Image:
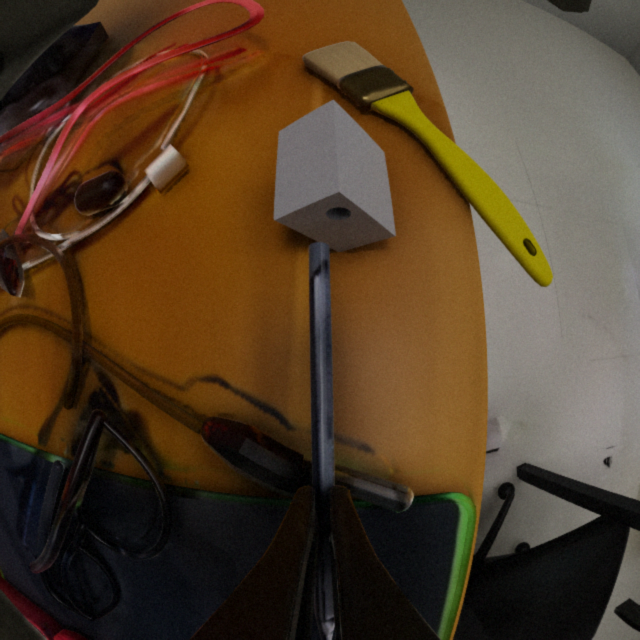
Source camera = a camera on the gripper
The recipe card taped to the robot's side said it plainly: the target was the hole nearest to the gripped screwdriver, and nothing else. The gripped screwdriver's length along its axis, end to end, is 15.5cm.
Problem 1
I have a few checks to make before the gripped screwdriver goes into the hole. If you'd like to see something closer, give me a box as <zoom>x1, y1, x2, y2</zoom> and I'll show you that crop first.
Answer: <zoom>240, 190, 370, 320</zoom>
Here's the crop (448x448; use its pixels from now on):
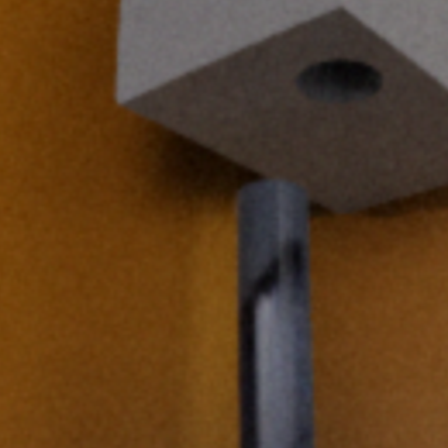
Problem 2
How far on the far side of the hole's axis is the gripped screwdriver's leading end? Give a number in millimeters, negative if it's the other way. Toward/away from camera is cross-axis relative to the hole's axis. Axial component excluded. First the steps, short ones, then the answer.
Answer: Leading end at [272, 194], hole at [339, 82]
Gap along the axis ≈ 9.8 mm
Pushed straight in, it lands at [270, 109]
Its miss has a component of 24.9 px further from the camera
Scale that way ≈ 4.8 px/mm
Offset = 24.9 / 4.8 = 5.2 mm
=> 5.2
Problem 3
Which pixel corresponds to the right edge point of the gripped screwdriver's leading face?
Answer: [308, 193]
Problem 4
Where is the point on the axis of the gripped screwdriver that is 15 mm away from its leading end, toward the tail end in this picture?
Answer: [275, 338]
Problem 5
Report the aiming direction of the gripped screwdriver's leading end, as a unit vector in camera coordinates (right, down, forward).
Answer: [-0.02, -0.98, 0.19]
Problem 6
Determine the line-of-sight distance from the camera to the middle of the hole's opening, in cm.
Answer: 10.9 cm
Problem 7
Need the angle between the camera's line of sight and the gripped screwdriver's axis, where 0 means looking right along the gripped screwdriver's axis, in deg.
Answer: 66°
